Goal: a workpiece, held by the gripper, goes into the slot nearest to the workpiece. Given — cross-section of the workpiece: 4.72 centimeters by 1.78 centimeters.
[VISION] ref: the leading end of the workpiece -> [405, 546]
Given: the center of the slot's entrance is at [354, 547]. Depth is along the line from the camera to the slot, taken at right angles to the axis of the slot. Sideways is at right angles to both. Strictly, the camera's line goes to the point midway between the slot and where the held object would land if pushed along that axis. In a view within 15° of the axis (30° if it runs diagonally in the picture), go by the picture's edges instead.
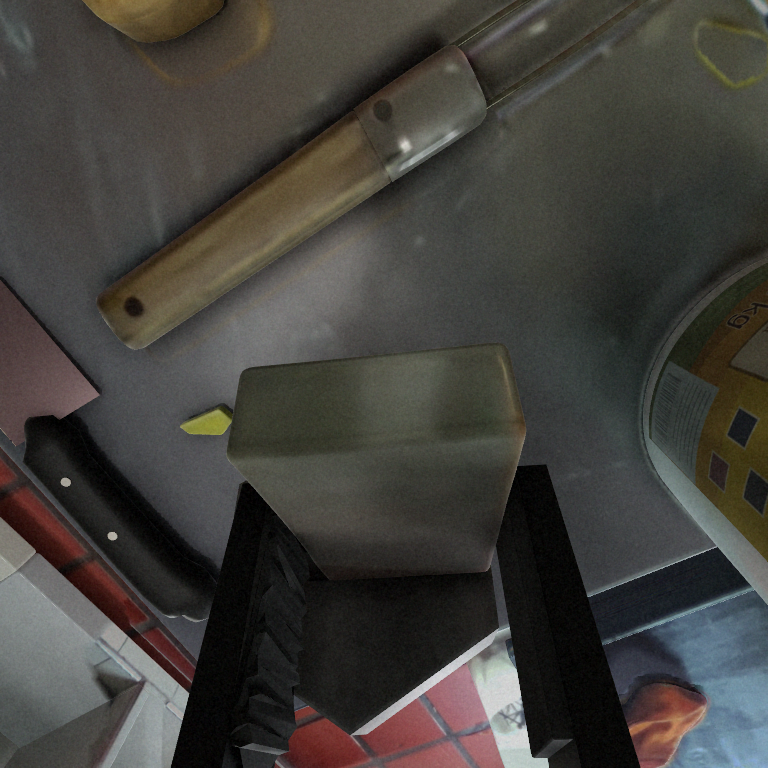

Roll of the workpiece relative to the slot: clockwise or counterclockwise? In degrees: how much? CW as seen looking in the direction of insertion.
counterclockwise, 0.8°
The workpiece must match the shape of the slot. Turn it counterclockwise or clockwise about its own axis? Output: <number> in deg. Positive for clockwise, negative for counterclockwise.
0.8
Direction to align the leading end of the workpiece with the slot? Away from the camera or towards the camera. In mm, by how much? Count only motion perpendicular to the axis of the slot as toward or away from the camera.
away, 6 mm
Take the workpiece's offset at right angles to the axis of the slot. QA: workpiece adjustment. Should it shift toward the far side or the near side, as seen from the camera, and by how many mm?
Far side, 6 mm
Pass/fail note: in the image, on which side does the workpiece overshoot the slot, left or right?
Right
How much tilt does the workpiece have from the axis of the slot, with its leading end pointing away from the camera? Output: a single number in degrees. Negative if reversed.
0.8
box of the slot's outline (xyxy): [273, 513, 435, 582]
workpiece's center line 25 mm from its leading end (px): [398, 518]
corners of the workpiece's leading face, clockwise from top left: [329, 522], [479, 512], [488, 573], [327, 582]
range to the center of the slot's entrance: 15.5 cm
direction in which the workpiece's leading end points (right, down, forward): [0.11, 0.56, 0.82]
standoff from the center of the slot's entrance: 1 mm
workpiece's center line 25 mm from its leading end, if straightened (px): [397, 516]
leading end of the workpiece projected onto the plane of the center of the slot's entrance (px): [405, 547]
